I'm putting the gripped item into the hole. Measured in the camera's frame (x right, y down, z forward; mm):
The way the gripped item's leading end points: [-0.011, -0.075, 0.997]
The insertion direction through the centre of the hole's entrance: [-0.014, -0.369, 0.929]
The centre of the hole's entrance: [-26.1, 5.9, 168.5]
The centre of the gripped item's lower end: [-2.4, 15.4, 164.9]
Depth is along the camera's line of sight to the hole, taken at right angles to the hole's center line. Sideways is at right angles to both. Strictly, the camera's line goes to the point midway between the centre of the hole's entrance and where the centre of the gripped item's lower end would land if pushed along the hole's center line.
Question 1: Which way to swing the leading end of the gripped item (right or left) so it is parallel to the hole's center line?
Left
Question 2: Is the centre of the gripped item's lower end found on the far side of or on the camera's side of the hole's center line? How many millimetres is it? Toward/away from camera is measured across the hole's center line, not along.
3.5 mm to the far side
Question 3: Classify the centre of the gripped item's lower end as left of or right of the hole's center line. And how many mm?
24.6 mm right
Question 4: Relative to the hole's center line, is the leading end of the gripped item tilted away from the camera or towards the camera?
Away
